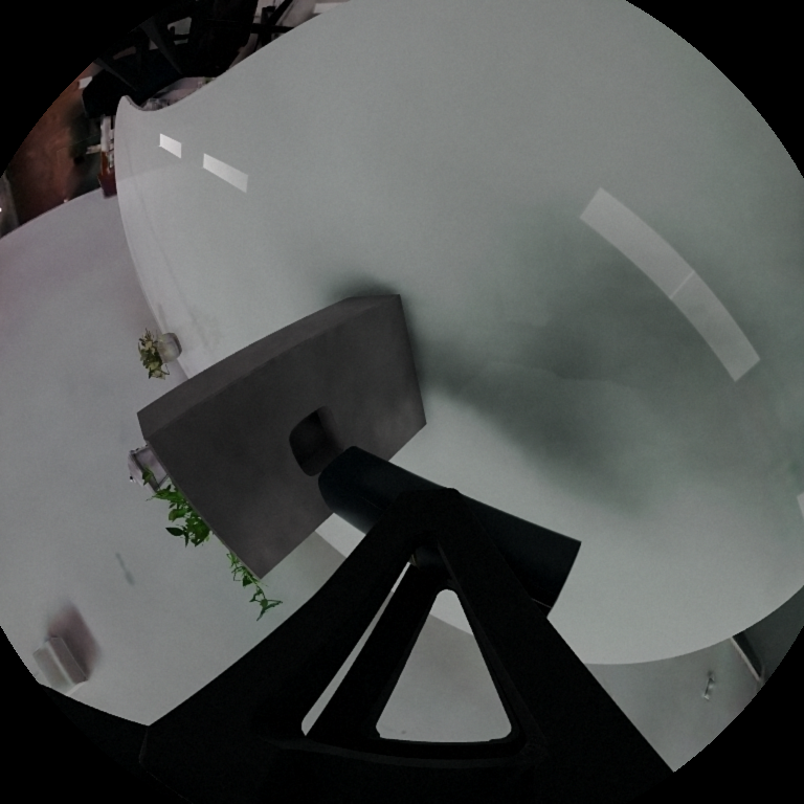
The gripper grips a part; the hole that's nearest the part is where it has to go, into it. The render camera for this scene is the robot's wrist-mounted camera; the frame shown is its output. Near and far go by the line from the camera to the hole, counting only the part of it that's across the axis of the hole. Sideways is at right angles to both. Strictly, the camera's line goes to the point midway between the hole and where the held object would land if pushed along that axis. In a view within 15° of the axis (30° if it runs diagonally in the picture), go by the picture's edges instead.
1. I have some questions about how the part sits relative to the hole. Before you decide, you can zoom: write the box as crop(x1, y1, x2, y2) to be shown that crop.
crop(200, 320, 590, 710)
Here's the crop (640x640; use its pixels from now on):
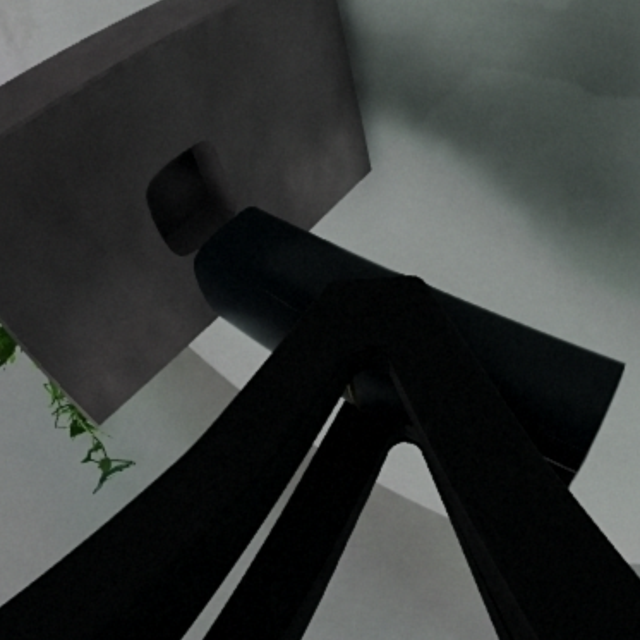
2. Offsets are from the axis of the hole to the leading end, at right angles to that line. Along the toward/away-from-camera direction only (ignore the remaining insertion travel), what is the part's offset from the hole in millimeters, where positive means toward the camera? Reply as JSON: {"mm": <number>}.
{"mm": -7}
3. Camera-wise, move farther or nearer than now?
Nearer
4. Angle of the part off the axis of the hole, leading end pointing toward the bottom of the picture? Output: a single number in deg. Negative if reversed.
-2
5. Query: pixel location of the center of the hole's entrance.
[192, 201]
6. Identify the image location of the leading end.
[236, 265]
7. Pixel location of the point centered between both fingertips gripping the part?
[391, 325]
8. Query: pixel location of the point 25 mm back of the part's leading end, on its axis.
[331, 319]
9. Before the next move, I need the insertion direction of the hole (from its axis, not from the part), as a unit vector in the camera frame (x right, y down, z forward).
[-0.77, -0.18, 0.61]
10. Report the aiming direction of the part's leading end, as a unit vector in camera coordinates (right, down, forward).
[-0.76, -0.23, 0.61]
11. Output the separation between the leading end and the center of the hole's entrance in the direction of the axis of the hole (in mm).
13
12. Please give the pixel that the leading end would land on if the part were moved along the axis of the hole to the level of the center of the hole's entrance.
[197, 243]
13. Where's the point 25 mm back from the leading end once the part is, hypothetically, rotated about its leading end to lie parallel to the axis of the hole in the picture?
[332, 314]
